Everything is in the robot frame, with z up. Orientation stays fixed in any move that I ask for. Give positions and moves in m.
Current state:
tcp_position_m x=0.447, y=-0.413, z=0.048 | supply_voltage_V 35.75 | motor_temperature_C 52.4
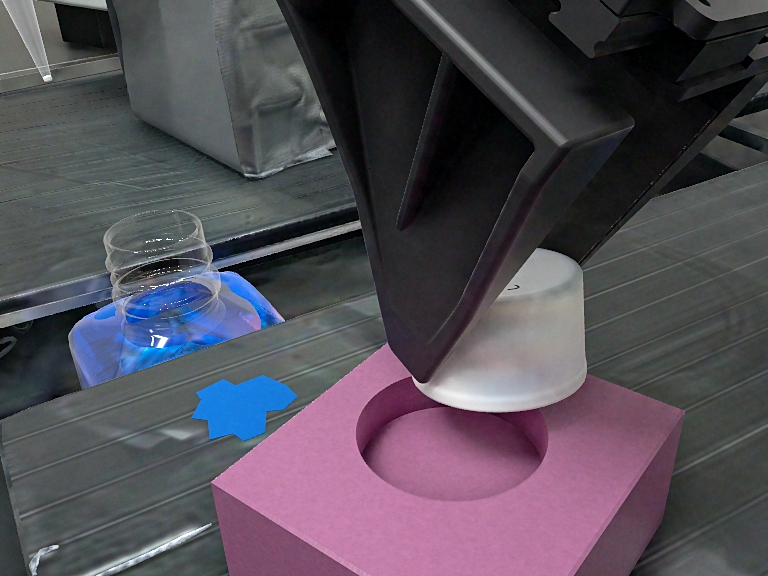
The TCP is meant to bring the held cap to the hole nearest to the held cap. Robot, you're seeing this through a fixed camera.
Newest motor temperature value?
52.4 C
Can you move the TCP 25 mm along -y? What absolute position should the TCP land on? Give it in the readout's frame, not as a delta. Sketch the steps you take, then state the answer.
Now at x=0.447, y=-0.413, z=0.048
Move by x=0.000, y=-0.025, z=0.000
x: 0.447 + 0.000 = 0.447
y: -0.413 - 0.025 = -0.438
z: 0.048 + 0.000 = 0.048
So: x=0.447, y=-0.438, z=0.048
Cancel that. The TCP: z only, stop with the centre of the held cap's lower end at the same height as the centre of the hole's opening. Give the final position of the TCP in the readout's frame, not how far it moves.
x=0.447, y=-0.413, z=0.043
